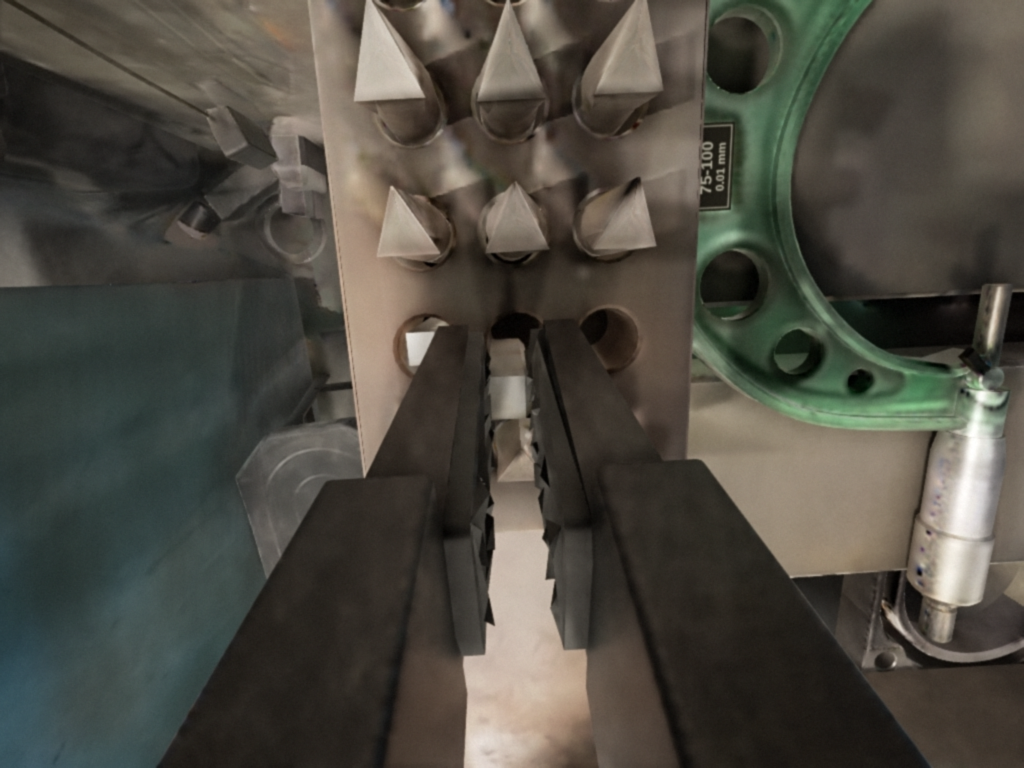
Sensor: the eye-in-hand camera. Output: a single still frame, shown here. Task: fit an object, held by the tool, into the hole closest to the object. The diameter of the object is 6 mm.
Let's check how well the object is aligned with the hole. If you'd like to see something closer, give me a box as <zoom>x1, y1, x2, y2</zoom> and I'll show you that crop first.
<zoom>420, 290, 560, 430</zoom>
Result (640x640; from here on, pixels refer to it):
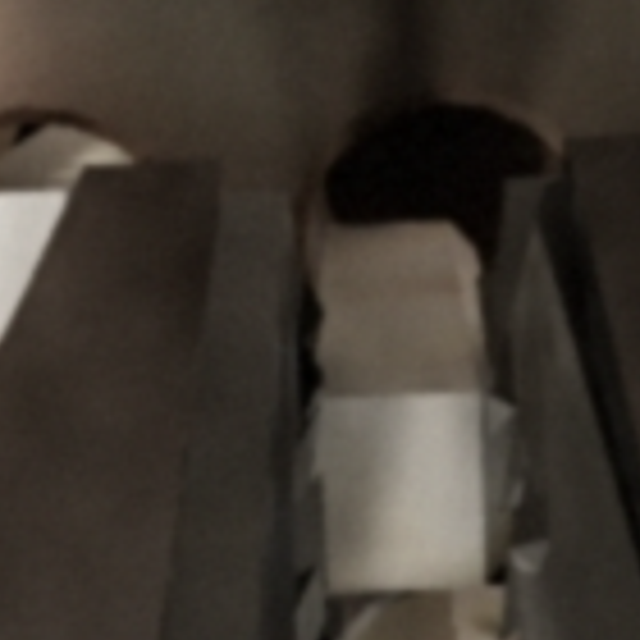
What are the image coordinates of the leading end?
[402, 294]
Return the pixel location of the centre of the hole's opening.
[449, 249]
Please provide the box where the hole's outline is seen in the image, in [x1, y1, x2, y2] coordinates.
[305, 102, 593, 391]
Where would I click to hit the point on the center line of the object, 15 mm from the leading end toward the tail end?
[407, 390]
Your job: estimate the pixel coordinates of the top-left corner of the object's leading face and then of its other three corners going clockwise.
[326, 225], [473, 219], [477, 362], [333, 368]
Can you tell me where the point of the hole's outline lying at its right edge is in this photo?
[595, 249]
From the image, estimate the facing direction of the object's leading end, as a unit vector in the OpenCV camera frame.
[-0.02, -0.28, 0.96]
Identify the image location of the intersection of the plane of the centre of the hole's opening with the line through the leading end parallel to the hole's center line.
[402, 293]
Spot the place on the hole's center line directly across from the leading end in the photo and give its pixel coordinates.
[449, 250]
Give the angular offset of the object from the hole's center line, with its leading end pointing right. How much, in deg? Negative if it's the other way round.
0.1
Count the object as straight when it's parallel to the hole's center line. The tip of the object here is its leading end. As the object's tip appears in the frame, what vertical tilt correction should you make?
Tip tilted down
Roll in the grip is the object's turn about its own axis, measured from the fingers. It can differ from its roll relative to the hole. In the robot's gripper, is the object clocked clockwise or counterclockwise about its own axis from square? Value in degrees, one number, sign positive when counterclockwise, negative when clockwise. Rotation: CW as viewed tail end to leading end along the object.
-1.0
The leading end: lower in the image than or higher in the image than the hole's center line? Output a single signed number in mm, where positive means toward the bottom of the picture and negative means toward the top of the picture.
2
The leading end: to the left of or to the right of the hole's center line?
Left
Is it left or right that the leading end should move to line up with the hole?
Right
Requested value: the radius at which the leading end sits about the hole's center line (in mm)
3
